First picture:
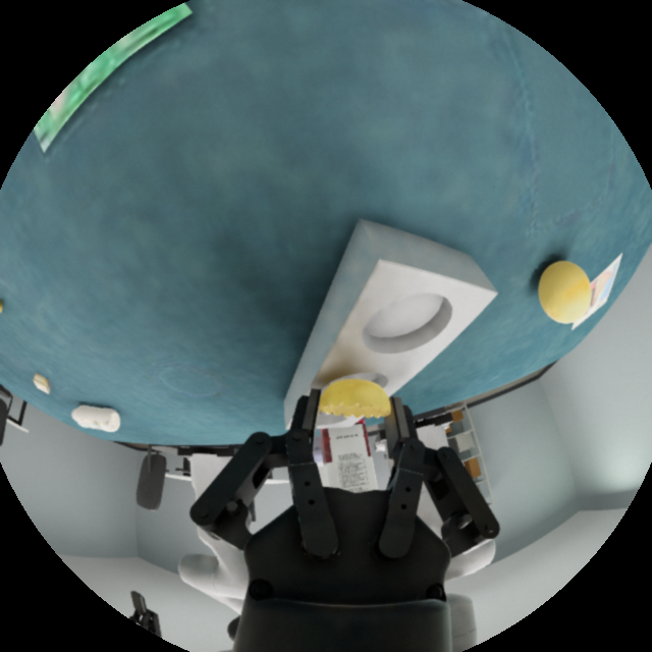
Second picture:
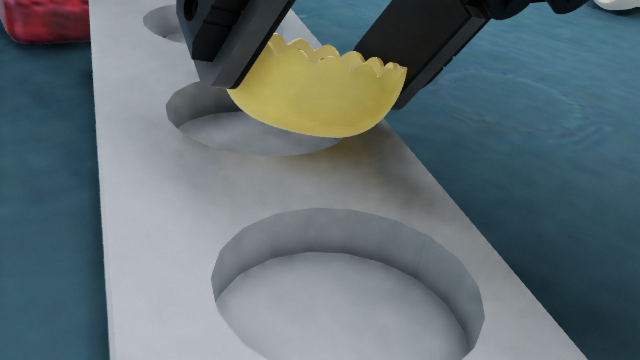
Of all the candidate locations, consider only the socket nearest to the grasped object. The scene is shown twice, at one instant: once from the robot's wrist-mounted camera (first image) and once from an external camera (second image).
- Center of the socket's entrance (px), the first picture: [355, 388]
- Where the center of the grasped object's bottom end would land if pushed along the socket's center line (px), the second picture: [297, 136]
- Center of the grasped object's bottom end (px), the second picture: [298, 124]
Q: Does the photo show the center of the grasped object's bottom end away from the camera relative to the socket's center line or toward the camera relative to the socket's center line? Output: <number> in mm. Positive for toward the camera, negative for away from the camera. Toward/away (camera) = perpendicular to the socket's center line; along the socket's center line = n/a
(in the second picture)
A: 13
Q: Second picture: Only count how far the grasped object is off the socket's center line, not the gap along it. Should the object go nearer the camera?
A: No
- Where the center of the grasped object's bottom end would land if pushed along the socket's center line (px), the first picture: [355, 379]
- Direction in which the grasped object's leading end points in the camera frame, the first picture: [0.11, -0.87, 0.47]
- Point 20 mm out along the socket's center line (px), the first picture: [360, 413]
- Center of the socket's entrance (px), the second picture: [260, 111]
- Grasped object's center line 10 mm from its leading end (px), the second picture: [306, 86]
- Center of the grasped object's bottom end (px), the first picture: [356, 384]
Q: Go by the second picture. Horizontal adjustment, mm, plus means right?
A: -10 mm
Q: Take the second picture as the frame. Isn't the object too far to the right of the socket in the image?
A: Yes
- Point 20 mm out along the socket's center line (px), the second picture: [265, 41]
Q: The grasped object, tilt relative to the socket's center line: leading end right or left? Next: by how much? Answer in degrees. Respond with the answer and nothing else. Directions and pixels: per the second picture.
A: 6.2° left
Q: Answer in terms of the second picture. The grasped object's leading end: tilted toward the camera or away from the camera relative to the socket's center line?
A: Toward
